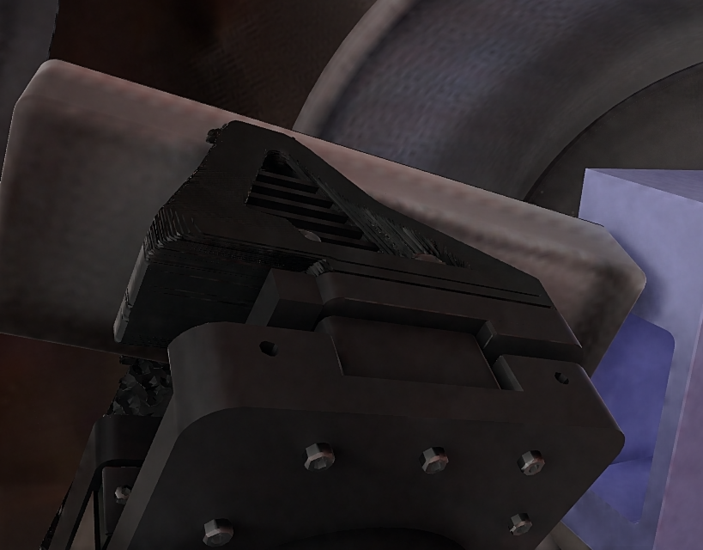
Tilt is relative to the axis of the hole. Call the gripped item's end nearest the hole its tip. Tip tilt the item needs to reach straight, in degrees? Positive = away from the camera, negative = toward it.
+3°

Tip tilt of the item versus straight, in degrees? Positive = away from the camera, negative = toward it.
-3°

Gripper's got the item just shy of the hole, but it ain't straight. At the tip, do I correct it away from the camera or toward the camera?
Away

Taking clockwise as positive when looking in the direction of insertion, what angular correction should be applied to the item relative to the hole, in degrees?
-15°

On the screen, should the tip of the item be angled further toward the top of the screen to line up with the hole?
Yes

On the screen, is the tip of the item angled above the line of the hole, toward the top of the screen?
No

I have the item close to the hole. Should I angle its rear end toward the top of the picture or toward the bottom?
Bottom

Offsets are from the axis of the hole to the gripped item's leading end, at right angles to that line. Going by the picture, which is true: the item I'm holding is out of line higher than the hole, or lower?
higher

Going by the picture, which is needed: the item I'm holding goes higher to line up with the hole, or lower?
lower

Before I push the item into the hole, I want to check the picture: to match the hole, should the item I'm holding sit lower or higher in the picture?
lower

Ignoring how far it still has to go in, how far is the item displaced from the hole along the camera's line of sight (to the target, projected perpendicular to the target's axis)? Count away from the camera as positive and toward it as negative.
-7 mm

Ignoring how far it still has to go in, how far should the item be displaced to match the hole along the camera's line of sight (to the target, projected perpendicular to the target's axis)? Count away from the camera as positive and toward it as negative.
+7 mm
